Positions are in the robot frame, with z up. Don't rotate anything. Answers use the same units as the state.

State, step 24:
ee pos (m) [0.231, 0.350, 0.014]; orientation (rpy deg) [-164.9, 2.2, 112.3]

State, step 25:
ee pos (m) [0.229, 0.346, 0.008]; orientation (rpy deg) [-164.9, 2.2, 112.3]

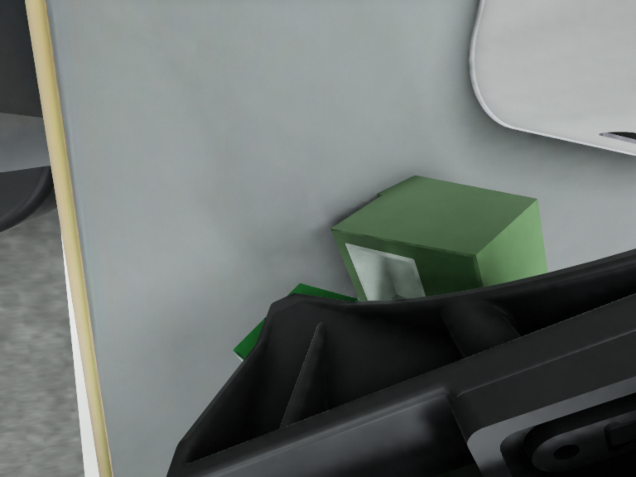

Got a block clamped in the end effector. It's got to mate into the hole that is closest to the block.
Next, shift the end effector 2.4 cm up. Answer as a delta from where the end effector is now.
[0.000, 0.000, 0.024]
